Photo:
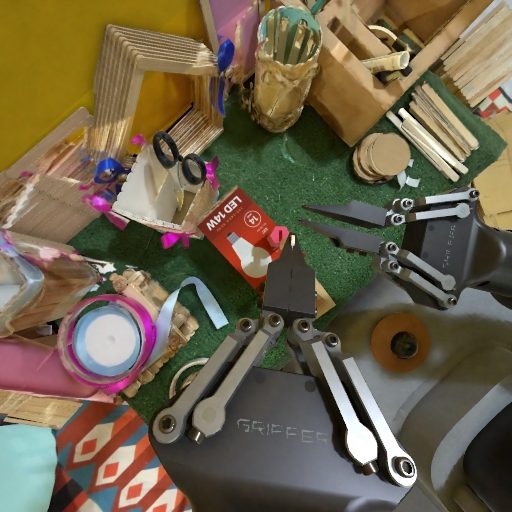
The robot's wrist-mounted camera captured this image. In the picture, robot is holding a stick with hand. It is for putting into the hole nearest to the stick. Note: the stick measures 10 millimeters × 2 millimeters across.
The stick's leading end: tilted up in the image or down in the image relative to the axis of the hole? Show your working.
Leading end at [281, 244]
50 mm back along its center line: [284, 244]
If it were straight, that would be at [289, 241]
The difference has a component of 2.8 px down in the image
At about 1.15 px/mm, that's 2.8 / 1.15 = 2.4 mm
Its rear end leans asin(2.4 / 50) = 3° that way, so its leading end points up in the image
Final answer: Up

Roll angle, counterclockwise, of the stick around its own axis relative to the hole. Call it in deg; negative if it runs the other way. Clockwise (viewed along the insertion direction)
-7

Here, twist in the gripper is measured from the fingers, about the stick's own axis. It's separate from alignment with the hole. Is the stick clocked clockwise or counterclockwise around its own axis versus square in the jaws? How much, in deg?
Counterclockwise, 3 deg

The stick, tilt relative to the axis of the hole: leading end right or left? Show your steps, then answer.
Leading end at [281, 244]
50 mm back along its center line: [284, 244]
If it were straight, that would be at [289, 241]
The difference has a component of 5.0 px left
At about 1.14 px/mm, that's 5.0 / 1.14 = 4.4 mm
Its rear end leans asin(4.4 / 50) = 5° that way, so its leading end points right
Final answer: Right

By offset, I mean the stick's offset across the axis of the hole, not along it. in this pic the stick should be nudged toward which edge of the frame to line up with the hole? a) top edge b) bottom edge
a

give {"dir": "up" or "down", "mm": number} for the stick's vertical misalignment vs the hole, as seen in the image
{"dir": "down", "mm": 9.9}
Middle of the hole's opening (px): [280, 235]
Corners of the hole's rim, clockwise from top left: [278, 230], [282, 230], [282, 240], [279, 241]
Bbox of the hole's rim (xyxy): [278, 230, 282, 241]
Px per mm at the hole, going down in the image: 0.9
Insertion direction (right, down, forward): [-0.05, 0.01, 1.00]
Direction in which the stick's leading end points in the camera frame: [0.04, -0.04, 1.00]
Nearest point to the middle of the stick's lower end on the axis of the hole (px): [280, 235]
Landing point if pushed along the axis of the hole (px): [280, 244]
